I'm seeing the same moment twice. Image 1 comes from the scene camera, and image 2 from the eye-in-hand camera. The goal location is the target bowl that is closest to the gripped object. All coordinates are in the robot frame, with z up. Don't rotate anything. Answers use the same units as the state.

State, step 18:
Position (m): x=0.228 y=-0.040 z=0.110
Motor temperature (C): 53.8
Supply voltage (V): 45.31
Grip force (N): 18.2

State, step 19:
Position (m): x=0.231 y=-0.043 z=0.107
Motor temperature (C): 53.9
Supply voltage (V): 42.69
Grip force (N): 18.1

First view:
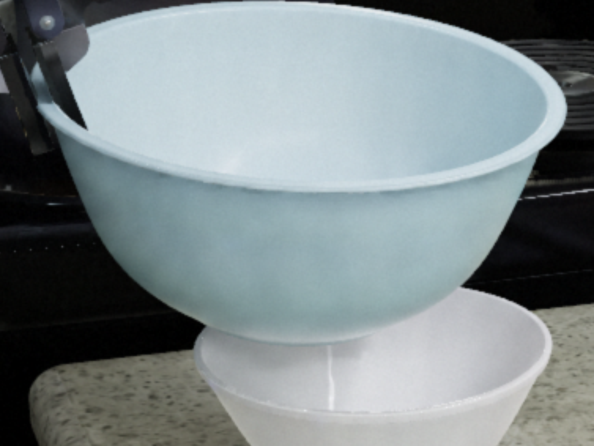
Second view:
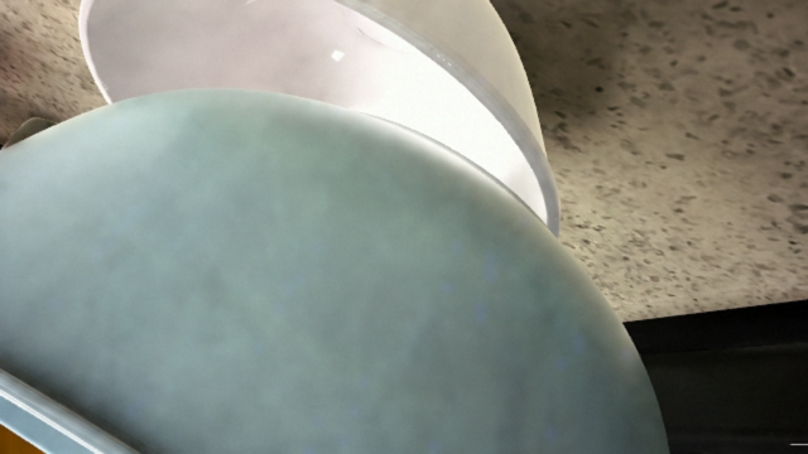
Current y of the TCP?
-0.043
